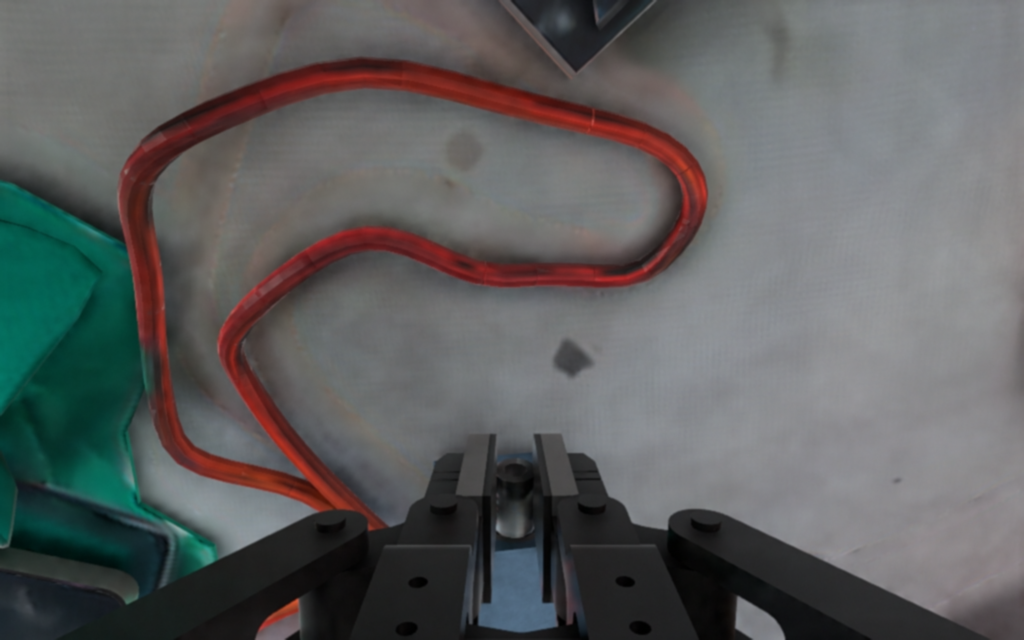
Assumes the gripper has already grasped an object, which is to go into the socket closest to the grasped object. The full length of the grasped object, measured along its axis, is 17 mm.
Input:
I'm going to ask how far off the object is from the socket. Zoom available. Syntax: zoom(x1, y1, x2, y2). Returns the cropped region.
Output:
zoom(450, 440, 620, 610)
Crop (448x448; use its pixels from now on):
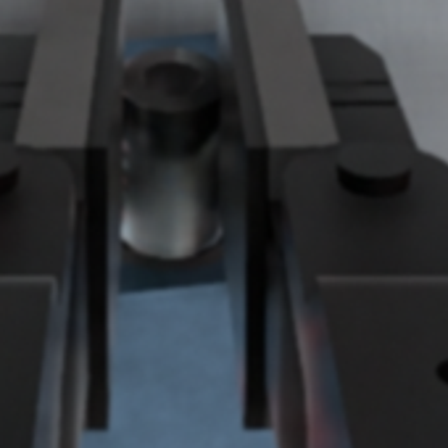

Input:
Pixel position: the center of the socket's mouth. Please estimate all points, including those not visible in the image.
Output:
[169, 210]

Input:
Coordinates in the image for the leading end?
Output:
[170, 232]

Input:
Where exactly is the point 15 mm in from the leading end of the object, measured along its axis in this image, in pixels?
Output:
[171, 98]

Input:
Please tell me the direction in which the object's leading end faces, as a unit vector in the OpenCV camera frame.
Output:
[0.00, 0.94, 0.35]

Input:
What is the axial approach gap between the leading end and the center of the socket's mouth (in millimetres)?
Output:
1.6 mm

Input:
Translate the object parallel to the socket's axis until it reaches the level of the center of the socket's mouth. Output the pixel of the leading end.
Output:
[170, 247]

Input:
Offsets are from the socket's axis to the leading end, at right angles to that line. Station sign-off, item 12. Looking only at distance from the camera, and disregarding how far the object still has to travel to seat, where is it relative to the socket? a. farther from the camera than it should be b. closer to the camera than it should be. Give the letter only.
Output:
b

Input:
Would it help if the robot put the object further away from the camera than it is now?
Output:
Yes

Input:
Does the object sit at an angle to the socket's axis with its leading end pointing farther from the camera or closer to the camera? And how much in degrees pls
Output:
Farther, 1°

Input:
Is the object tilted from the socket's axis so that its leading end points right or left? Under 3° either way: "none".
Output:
none
